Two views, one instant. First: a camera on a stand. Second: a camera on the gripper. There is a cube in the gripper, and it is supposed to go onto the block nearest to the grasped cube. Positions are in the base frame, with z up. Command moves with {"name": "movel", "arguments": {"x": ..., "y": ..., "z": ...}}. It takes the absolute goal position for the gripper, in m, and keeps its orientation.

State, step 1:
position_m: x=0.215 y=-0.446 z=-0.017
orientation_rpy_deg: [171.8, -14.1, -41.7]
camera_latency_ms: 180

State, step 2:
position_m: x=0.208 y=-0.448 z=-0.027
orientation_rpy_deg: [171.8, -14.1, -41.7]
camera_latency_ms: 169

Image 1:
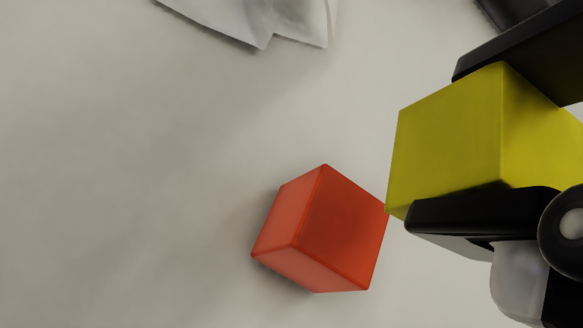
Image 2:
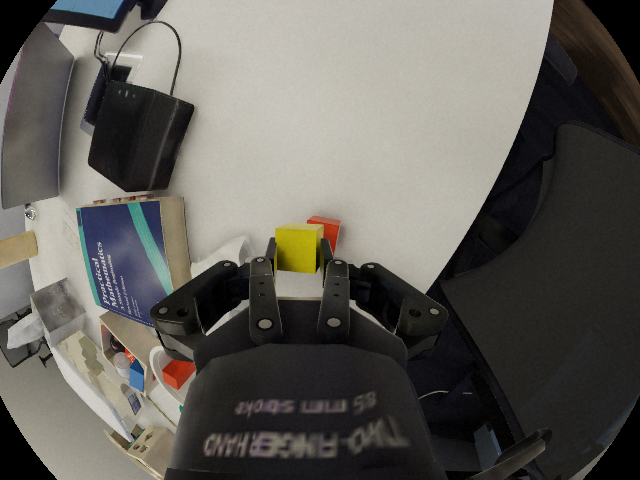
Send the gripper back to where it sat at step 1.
{"name": "movel", "arguments": {"x": 0.215, "y": -0.446, "z": -0.017}}
